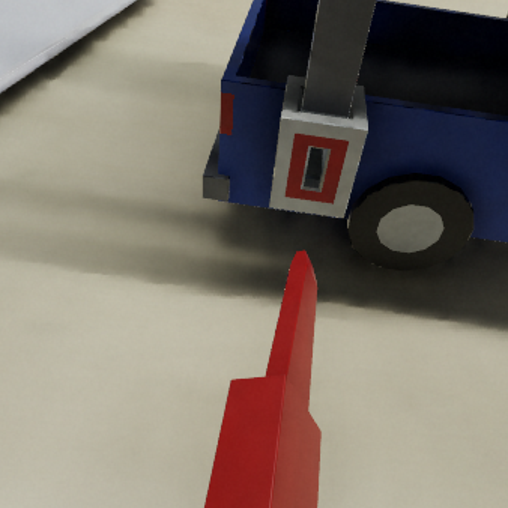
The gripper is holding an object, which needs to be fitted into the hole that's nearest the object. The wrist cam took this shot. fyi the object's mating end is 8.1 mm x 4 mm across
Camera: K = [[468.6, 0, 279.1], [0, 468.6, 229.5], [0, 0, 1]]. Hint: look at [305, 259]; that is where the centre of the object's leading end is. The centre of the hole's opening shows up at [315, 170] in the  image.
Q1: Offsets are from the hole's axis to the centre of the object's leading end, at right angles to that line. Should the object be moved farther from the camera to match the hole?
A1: No
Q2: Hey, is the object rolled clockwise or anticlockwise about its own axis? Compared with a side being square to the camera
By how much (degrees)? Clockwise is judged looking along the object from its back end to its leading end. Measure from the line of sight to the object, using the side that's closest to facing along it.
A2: 22° anticlockwise
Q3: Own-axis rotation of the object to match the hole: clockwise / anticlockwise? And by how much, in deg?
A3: 26° clockwise
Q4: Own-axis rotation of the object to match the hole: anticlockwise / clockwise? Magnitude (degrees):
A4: 26° clockwise
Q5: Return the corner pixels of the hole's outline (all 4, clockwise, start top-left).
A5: [310, 147], [329, 150], [320, 191], [302, 188]
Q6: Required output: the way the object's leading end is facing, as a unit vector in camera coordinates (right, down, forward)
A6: [0.11, -0.67, 0.73]
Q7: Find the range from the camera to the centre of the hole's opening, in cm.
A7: 12.7 cm
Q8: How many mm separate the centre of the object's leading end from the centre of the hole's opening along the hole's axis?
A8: 31.5 mm
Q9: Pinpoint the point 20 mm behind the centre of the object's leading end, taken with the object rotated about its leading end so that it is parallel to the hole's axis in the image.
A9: [298, 334]
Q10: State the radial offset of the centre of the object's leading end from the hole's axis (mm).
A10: 1.9
